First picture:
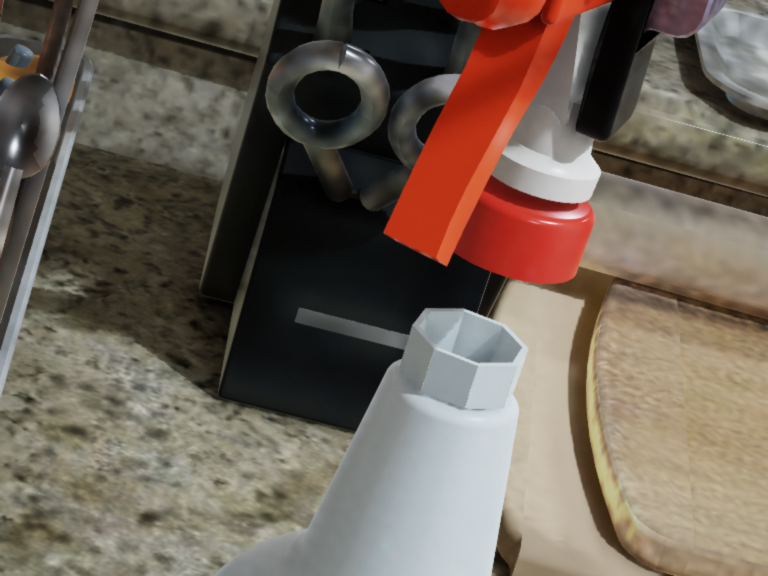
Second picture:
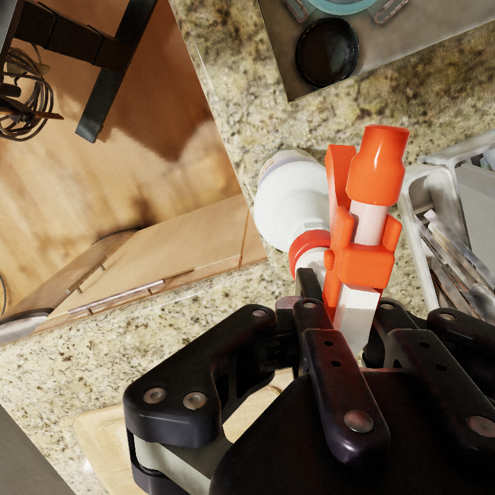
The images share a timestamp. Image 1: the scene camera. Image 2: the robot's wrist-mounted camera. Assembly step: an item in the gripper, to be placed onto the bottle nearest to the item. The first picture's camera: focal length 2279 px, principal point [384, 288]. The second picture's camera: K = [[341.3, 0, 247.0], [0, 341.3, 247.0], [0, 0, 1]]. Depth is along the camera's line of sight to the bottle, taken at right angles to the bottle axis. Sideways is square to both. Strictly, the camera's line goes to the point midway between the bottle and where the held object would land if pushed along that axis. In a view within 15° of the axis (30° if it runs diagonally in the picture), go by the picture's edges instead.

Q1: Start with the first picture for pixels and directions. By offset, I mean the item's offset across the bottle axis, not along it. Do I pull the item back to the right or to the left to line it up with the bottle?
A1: left
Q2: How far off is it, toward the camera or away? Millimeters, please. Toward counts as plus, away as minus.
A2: +4 mm
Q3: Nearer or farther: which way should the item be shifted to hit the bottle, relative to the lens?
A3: Farther
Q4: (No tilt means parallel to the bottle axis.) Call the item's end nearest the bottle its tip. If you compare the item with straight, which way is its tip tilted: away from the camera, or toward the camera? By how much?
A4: Toward the camera, 2 degrees
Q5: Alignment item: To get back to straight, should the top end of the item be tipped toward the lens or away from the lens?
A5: The top end should be tipped 2° toward the lens.
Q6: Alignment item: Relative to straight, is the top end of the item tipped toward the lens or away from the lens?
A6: The top end is tipped 2° away from the lens.
